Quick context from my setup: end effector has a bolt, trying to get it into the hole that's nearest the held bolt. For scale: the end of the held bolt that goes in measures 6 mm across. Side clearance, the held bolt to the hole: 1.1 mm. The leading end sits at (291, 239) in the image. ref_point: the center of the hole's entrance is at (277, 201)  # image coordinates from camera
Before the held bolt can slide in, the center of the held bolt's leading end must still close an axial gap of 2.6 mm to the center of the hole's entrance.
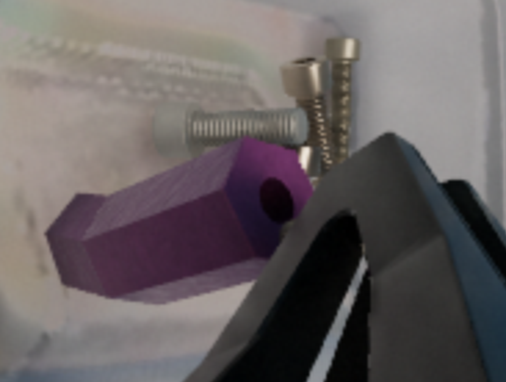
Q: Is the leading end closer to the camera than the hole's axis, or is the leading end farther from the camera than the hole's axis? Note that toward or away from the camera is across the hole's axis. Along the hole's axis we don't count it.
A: closer
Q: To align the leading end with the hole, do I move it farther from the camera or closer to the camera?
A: farther
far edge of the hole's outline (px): (292, 196)
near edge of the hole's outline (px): (261, 205)
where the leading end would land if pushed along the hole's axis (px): (279, 242)
